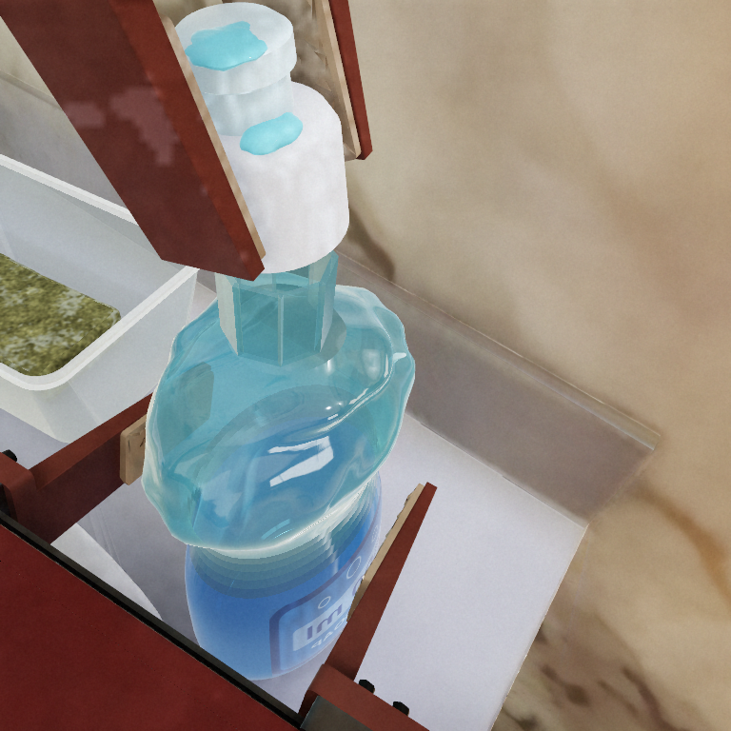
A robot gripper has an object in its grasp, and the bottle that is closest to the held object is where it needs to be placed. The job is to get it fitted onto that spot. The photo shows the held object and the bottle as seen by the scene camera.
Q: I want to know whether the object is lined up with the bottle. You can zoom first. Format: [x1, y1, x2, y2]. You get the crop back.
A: [90, 0, 540, 450]
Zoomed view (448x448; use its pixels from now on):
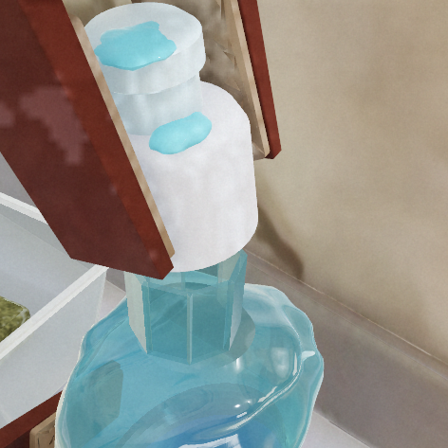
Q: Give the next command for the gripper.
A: Tilt the object's top 9 deg right and 3 deg farther from the camera, pivoting on its lower end. Move the object 6 mm closer to the camera. Then push it straight on.
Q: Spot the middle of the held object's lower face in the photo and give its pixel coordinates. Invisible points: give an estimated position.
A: (184, 220)
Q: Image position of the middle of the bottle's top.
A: (186, 255)
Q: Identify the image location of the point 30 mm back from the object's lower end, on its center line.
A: (154, 77)
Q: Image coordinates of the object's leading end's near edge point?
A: (185, 271)
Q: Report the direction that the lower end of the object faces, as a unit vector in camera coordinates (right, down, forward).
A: [0.04, 0.60, 0.80]
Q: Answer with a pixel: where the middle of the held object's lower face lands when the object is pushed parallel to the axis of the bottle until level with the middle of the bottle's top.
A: (184, 236)
